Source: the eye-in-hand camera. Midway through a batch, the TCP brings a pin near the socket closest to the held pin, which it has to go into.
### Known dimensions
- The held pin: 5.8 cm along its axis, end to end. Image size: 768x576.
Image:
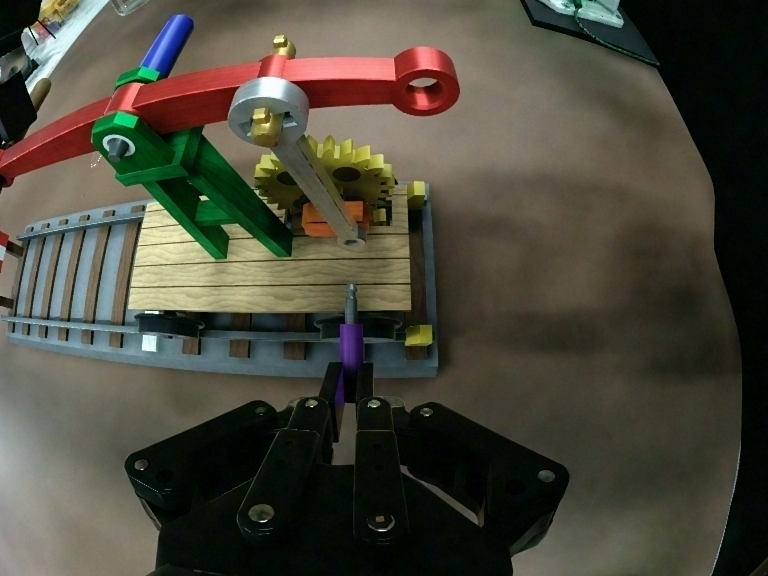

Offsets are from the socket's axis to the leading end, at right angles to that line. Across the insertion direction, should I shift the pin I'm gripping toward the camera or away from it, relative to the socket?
I should shift it toward the camera.

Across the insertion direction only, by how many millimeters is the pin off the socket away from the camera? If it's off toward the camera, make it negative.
+3.1 mm

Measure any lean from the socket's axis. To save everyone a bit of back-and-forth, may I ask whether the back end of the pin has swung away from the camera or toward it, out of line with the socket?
Away

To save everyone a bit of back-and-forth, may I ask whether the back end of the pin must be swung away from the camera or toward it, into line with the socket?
Toward
